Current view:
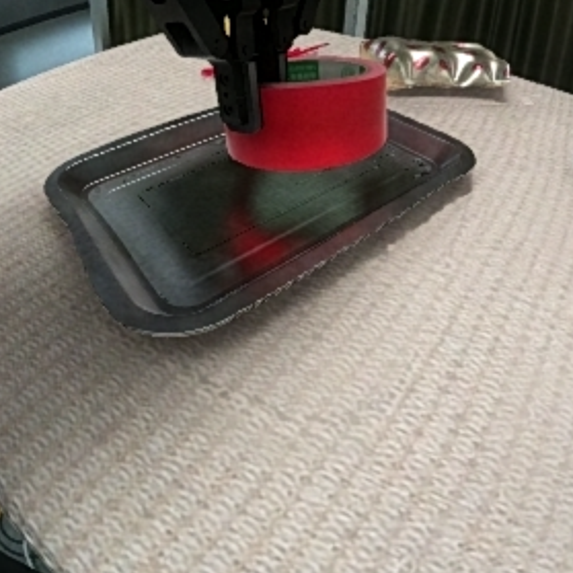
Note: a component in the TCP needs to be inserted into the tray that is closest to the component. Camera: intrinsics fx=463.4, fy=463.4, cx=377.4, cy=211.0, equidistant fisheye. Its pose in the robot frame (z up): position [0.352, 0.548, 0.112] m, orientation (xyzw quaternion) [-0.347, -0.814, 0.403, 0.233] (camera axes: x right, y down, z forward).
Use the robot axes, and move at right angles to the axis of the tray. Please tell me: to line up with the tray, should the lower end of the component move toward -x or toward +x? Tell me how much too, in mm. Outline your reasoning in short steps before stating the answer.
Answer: Move to the right ≈ -26.6 mm, along [-0.77, 0.63, 0.00]
Move further from the camera ≈ -9.3 mm, along [-0.63, -0.77, 0.00]
x: -26.6 × -0.77 + -9.3 × -0.63 = 26.3 mm
So: +x, 26.3 mm
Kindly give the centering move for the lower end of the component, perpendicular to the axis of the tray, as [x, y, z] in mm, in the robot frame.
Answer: [26.5, -9.6, 0.0]
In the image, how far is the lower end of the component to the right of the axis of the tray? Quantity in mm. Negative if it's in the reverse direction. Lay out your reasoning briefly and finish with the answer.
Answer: Bottom at (306, 137), tray at (264, 160)
Gap along the axis ≈ 10.7 mm
Pushed straight in, it lands at (306, 152)
Its miss has a component of 41.7 px to the right
Scale that way ≈ 1.57 px/mm
Offset = 41.7 / 1.57 = 26.6 mm
So: 26.6
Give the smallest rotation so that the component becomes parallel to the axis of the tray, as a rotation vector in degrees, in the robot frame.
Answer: [-8, 0, 0]
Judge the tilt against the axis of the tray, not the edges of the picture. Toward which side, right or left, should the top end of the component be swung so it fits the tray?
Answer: right
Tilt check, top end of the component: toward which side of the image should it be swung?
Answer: Right
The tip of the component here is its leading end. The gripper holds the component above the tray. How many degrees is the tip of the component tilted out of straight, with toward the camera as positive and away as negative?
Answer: +6°
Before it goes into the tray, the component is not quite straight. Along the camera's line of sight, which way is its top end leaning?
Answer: Away from the camera
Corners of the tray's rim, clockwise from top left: (52, 173), (313, 85), (474, 154), (163, 334)
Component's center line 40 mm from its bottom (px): (302, 76)
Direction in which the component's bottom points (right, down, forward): [0.00, 0.87, 0.50]
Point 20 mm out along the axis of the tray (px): (263, 131)
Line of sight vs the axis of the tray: 61°
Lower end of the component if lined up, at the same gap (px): (264, 144)
